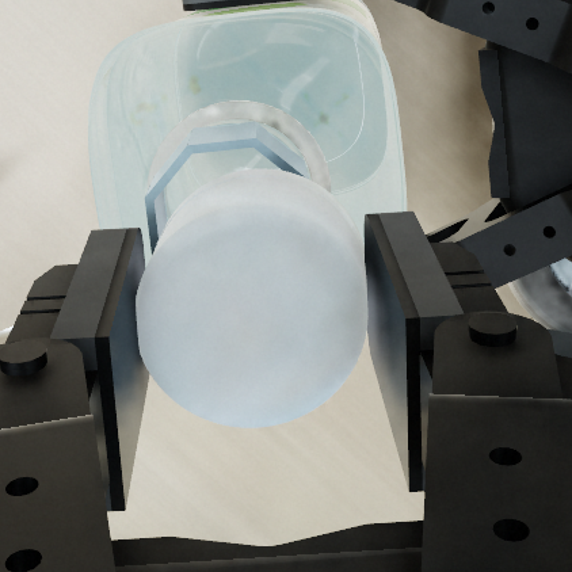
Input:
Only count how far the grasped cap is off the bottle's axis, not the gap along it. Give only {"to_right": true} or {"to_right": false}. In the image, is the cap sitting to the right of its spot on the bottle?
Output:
{"to_right": true}
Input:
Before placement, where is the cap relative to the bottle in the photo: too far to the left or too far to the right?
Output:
It's too far to the right.
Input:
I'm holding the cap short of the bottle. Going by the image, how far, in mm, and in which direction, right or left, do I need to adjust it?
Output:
4.5 mm, left
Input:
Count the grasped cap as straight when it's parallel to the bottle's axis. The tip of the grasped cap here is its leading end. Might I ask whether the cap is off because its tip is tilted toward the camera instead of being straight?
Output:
Yes
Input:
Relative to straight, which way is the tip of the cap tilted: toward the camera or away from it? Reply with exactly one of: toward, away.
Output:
toward
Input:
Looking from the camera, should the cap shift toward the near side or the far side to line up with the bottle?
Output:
Near side
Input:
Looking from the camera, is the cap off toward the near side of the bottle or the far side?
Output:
Far side
